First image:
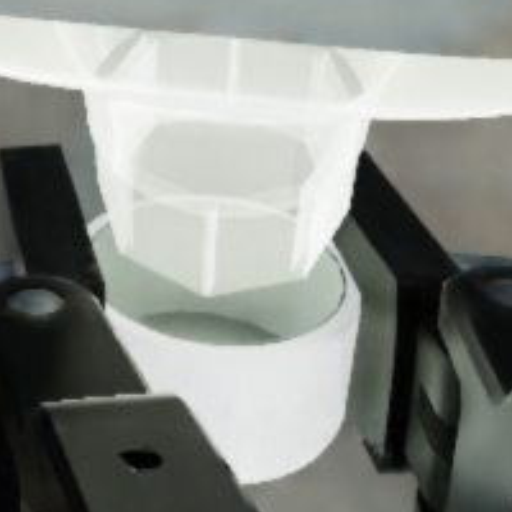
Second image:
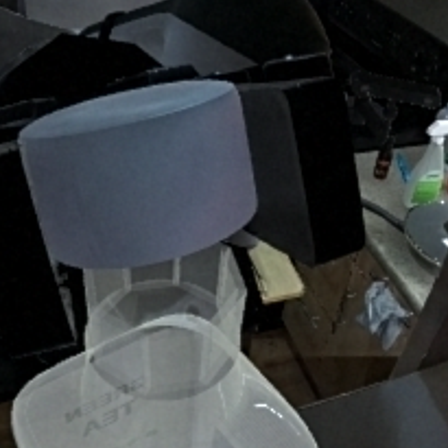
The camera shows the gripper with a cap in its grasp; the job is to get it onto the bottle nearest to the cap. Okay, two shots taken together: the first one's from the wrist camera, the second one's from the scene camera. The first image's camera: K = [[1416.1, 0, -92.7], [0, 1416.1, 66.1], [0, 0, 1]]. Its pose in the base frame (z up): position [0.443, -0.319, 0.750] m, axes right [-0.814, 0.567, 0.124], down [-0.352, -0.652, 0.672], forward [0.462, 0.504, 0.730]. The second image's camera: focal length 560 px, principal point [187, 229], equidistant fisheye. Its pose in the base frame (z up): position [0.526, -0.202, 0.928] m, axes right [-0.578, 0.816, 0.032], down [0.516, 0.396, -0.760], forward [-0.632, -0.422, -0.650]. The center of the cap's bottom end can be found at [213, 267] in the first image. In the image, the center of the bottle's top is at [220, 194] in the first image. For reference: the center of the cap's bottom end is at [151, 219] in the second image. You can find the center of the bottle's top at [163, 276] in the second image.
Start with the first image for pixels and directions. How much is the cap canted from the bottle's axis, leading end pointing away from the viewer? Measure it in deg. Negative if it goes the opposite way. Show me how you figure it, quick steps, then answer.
Leading end at [213, 267]
10 mm back along its center line: [205, 345]
If it were straight, that would be at [210, 319]
The difference has a component of 30.0 px toward the viewer
At about 7.85 px/mm, that's 30.0 / 7.85 = 3.8 mm
Its back end leans asin(3.8 / 10) = 22° that way, so its leading end points away from the viewer
Answer: 22
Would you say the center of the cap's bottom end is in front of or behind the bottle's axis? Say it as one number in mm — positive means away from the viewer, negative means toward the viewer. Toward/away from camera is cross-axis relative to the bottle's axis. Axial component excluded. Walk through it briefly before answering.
The first image: leading end at [213, 267], bottle at [220, 194]
The second image: leading end at [151, 219], bottle at [163, 276]
Let g be the gap along the axis, d the offset away from the first image's camera, and s the offset to the right in the first image
s ≈ -0.3 mm
In the first image it looks 7.8 mm out along the axis: 0.61 g - 0.8 d = 7.8
In the second image it looks -1.6 mm across the axis (right is positive): 0.49 d + 0.87 s = -1.6
Solving: g = 9.2 mm, d = -2.7 mm
Answer: -2.7
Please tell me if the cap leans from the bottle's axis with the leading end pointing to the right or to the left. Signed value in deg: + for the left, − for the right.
-2
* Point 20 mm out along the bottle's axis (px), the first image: [213, 301]
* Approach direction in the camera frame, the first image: [-0.12, -0.67, -0.73]
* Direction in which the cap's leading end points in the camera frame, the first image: [-0.01, -0.90, -0.43]
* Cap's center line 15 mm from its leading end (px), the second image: [128, 116]
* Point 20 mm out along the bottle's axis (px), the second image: [163, 164]
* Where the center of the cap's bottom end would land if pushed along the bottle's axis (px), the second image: [152, 265]
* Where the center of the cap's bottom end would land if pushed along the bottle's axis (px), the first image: [216, 216]
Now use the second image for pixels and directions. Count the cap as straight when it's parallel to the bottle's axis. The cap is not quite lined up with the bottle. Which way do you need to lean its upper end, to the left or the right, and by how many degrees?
To the right, 12°
